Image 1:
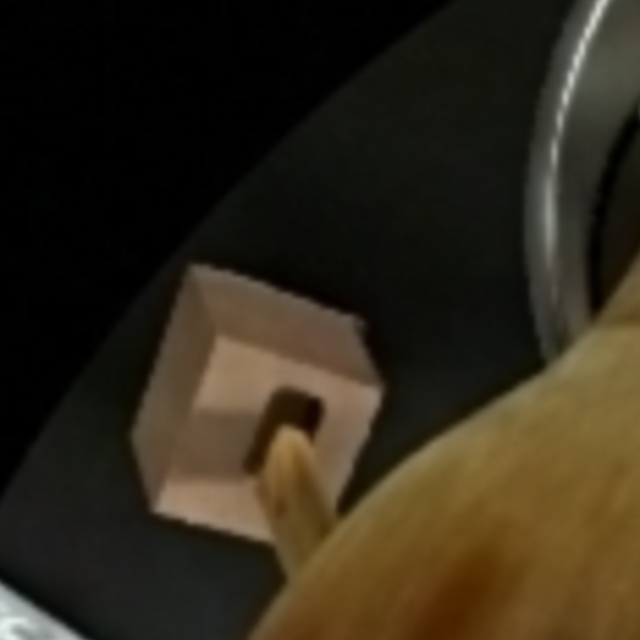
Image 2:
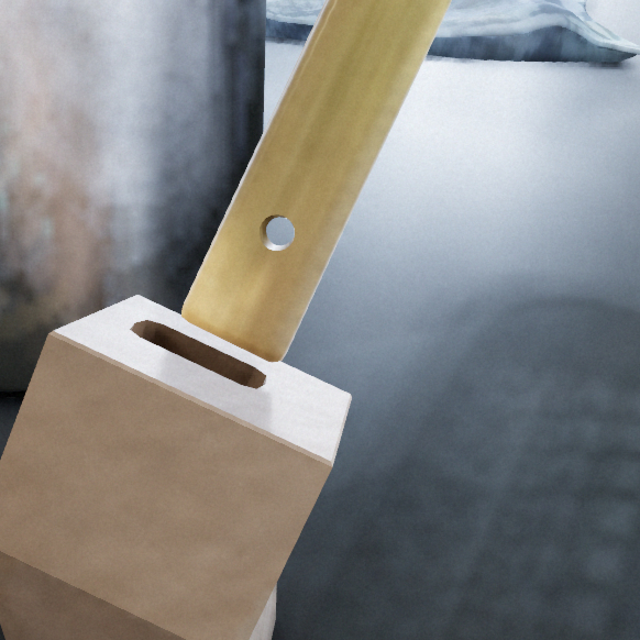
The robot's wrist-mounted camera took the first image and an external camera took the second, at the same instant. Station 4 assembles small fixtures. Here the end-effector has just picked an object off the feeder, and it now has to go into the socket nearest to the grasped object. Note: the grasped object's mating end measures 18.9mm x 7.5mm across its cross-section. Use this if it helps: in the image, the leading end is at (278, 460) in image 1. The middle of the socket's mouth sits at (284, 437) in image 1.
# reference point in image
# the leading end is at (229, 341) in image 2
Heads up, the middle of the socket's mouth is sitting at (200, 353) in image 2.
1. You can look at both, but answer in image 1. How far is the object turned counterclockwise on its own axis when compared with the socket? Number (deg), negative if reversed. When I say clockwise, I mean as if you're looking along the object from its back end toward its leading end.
1

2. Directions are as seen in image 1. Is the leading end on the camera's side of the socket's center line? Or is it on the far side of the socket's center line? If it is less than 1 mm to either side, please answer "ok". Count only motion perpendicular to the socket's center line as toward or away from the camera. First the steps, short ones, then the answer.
Image 1: leading end at (278, 460), socket at (284, 437)
Image 2: leading end at (229, 341), socket at (200, 353)
Let g be the gap along the axis, d the offset away from image 1's camera, and s the offset to the right in image 1
s ≈ -3.0 mm
In image 1 it looks 4.1 mm out along the axis: 0.5 g + 0.86 d + 0.01 s = 4.1
In image 2 it looks 3.7 mm out along the axis: 0.96 g + 0.15 d + 0.24 s = 3.7
Solving: g = 4.2 mm, d = 2.3 mm
So: far side

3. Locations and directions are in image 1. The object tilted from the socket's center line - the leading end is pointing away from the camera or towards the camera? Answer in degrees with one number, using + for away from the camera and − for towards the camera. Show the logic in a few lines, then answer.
Leading end at (278, 460)
20 mm back along its center line: (296, 508)
If it were straight, that would be at (296, 506)
The difference has a component of 1.8 px away from the camera
At about 4.05 px/mm, that's 1.8 / 4.05 = 0.4 mm
Its back end leans asin(0.4 / 20) = 1° that way, so its leading end points towards the camera
So: -1
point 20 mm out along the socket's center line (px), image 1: (302, 483)
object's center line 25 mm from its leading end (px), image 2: (293, 203)
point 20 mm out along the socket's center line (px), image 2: (246, 244)
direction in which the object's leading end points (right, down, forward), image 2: [-0.43, 0.88, 0.22]
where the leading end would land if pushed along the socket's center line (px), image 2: (219, 363)
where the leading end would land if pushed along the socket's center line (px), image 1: (274, 451)

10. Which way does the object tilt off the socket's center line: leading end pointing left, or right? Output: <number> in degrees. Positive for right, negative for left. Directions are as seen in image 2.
-1

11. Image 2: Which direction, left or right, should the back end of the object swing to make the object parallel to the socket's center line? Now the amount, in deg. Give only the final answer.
1° left
